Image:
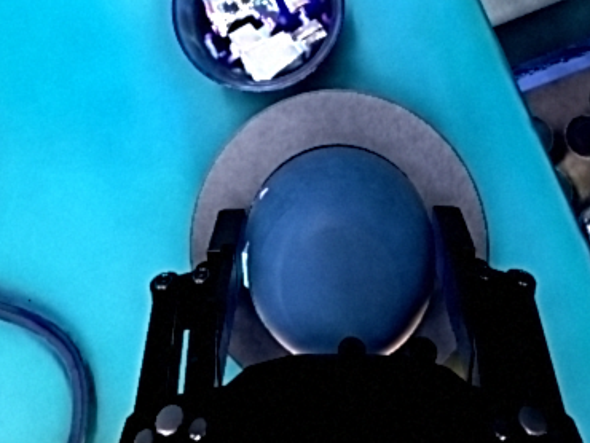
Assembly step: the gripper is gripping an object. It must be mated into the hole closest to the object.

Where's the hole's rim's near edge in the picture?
(334,144)
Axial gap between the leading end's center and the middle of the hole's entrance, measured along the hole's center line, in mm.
4 mm
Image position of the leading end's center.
(338,242)
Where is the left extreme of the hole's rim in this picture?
(244,244)
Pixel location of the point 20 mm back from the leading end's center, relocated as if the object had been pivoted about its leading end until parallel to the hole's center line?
(339,262)
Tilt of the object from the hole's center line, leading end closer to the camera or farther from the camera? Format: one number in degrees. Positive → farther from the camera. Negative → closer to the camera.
-4
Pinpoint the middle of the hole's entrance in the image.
(338,241)
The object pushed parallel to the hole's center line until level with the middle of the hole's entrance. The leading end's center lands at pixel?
(338,238)
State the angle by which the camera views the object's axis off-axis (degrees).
20
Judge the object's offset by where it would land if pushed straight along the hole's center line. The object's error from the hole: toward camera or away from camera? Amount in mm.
Toward camera, 1 mm.
